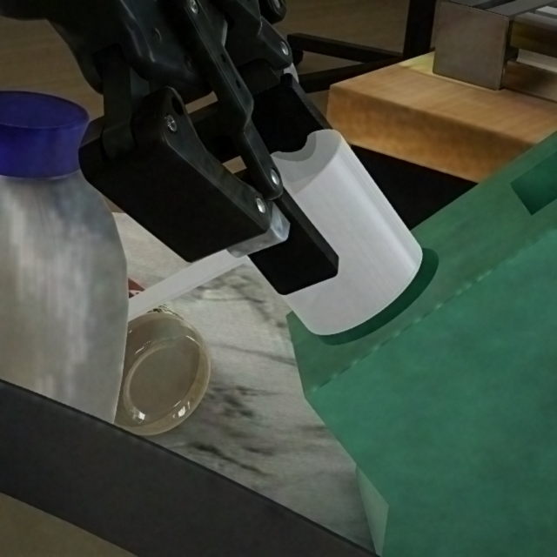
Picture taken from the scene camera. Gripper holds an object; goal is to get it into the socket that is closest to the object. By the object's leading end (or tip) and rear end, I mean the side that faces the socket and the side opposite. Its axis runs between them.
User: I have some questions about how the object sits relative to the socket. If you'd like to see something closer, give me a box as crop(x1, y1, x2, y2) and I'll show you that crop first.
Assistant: crop(230, 150, 470, 390)
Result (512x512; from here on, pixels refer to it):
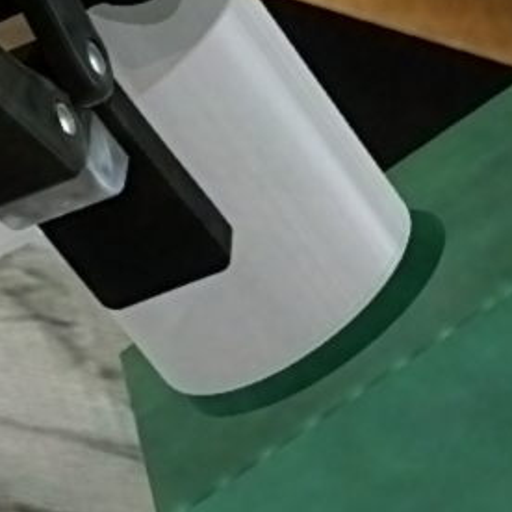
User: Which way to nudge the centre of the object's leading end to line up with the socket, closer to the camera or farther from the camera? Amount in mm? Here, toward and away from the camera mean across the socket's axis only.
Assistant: closer, 5.7 mm
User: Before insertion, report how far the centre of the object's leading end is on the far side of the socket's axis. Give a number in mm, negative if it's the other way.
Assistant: 5.7
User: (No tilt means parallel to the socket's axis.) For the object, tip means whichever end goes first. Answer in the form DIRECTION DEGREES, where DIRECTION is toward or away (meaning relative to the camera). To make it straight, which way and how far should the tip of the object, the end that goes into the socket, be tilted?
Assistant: toward 2
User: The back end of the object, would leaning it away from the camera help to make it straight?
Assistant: Yes
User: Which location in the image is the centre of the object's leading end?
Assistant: (288, 297)
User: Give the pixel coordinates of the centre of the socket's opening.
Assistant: (314, 311)
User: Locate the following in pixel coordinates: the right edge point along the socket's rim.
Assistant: (439, 218)
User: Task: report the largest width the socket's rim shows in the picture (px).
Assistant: 310 px
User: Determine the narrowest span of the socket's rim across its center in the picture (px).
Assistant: 115 px
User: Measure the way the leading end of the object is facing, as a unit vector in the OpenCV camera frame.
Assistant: [0.56, 0.74, 0.37]
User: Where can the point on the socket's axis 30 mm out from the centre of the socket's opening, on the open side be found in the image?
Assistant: (203, 163)
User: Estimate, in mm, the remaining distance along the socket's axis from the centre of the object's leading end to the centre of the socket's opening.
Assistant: 2.1 mm
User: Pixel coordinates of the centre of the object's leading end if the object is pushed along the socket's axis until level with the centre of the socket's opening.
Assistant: (296, 307)
